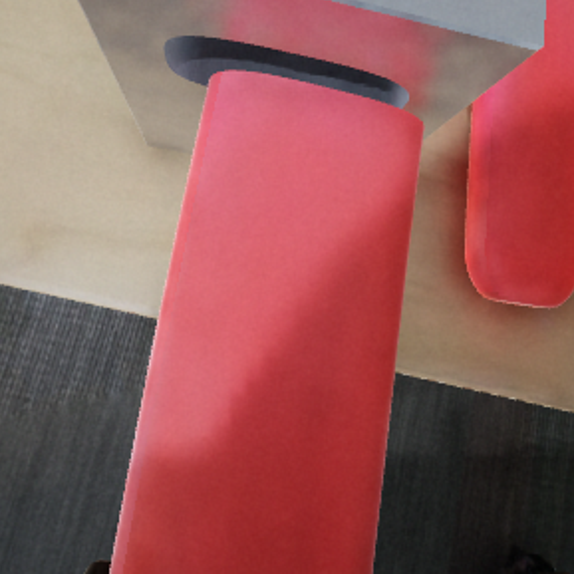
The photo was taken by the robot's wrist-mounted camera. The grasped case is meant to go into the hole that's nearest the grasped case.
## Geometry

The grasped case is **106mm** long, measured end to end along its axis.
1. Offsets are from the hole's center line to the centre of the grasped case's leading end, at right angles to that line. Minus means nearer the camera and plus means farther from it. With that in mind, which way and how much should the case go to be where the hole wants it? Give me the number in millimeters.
-2.4 mm
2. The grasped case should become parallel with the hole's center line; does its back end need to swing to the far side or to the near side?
Far side
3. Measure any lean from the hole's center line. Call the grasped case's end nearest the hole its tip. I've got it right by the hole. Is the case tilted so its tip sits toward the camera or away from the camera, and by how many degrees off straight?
Tip away from the camera, 7°
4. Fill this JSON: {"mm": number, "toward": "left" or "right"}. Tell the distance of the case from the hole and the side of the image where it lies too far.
{"mm": 6.4, "toward": "right"}
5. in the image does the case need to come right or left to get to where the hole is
left
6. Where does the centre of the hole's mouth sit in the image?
(288, 82)
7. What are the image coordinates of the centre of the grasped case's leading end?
(317, 112)
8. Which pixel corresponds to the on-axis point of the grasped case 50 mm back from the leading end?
(275, 379)
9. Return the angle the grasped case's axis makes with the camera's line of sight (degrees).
62°
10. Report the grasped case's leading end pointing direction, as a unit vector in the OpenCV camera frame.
[0.13, -0.93, 0.34]
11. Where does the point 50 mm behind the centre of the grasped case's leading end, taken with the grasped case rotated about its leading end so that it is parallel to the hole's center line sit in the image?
(276, 377)
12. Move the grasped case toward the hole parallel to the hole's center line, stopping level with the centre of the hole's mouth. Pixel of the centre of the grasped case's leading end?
(320, 92)
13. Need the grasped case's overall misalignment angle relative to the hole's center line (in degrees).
7°
